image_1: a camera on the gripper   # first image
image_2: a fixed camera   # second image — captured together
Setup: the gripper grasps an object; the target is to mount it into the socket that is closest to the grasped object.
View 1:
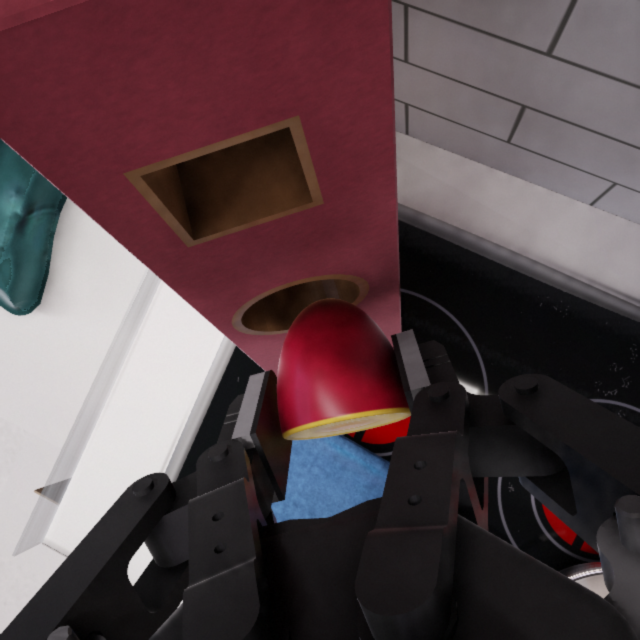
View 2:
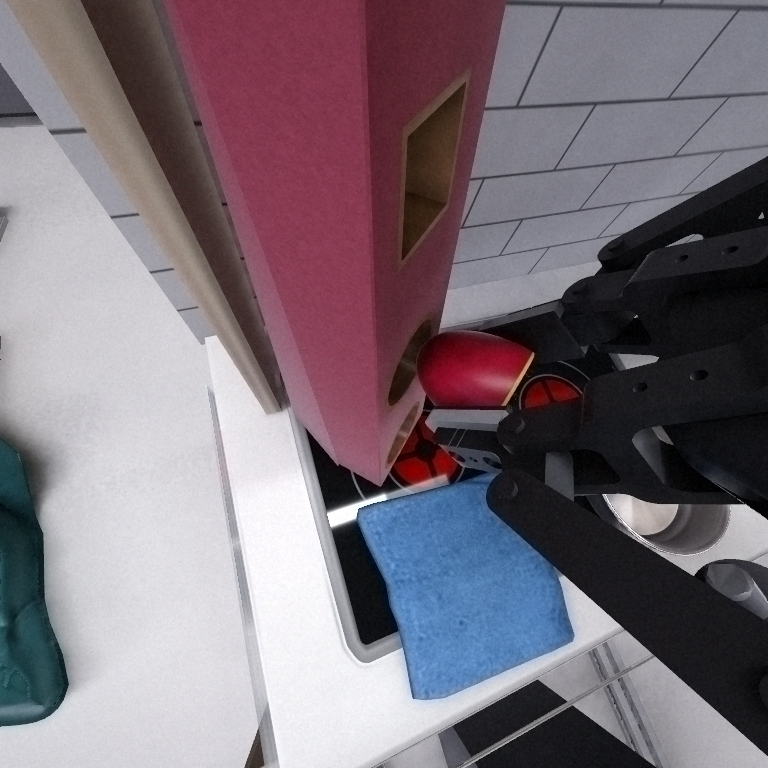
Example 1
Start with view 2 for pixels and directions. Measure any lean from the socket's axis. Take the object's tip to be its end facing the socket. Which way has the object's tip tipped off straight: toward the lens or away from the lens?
Away from the lens, by 2°.
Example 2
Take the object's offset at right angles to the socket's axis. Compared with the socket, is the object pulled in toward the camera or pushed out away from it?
Pushed out
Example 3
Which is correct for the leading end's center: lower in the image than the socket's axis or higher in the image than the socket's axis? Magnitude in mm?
higher, 7 mm
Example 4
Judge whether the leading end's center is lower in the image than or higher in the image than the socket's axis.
higher
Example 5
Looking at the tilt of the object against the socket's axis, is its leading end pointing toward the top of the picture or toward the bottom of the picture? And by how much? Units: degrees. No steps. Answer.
up, 5°
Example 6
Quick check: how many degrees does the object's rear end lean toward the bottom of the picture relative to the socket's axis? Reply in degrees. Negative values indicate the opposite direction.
5
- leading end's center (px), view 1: (323, 300)
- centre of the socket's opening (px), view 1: (301, 307)
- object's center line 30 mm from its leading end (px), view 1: (342, 394)
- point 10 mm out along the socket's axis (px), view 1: (309, 336)
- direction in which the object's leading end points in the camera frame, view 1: [-0.18, -0.94, 0.29]
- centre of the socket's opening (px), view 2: (410, 363)
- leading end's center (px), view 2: (420, 349)
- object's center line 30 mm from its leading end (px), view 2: (485, 385)
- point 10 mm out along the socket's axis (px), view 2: (432, 373)
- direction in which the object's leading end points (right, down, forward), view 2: [-0.82, -0.50, 0.28]
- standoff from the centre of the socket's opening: 1 mm
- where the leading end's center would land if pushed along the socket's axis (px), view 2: (419, 349)
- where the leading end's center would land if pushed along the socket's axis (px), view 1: (323, 299)
